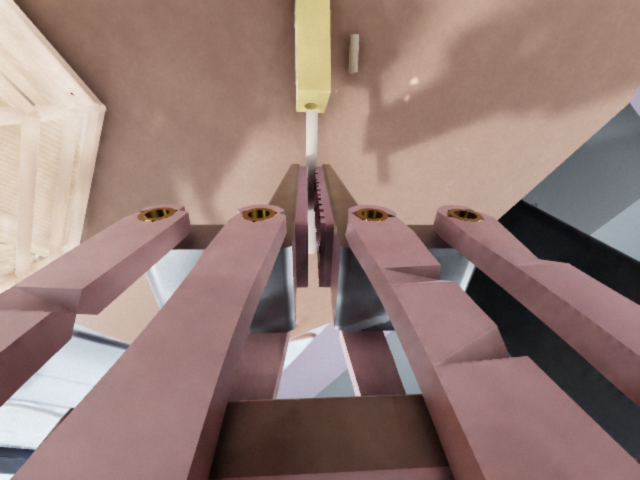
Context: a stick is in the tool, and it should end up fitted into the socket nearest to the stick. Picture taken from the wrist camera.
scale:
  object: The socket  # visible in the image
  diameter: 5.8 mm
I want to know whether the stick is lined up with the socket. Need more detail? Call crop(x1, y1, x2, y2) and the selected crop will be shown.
crop(260, 70, 380, 190)
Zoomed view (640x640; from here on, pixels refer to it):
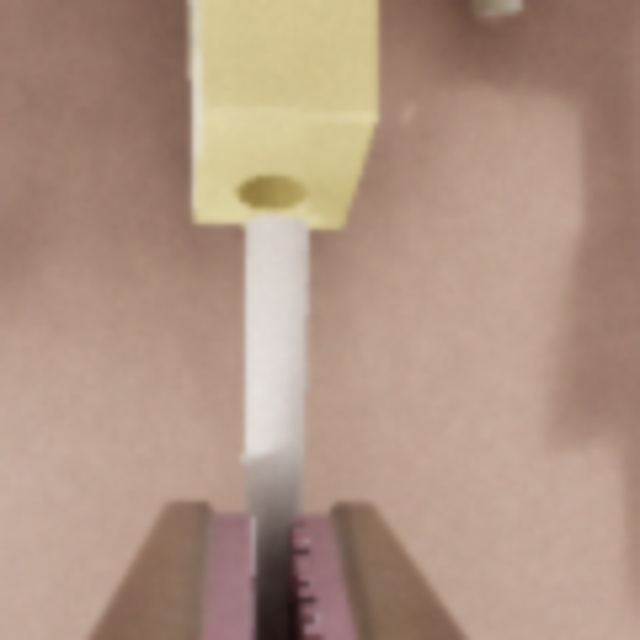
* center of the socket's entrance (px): (272, 193)
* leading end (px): (277, 222)
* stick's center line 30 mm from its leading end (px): (271, 615)
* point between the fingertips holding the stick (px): (271, 636)
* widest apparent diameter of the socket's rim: 72 px
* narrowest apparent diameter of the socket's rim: 35 px
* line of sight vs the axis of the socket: 65°
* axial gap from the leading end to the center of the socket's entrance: 0.36 cm
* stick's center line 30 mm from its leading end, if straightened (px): (282, 611)
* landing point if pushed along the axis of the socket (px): (276, 175)

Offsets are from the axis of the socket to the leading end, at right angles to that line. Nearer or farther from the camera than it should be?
nearer

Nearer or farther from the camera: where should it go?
farther

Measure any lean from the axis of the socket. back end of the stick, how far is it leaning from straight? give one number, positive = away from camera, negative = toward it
+13°

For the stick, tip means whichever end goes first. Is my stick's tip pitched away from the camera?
No.
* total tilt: 13°
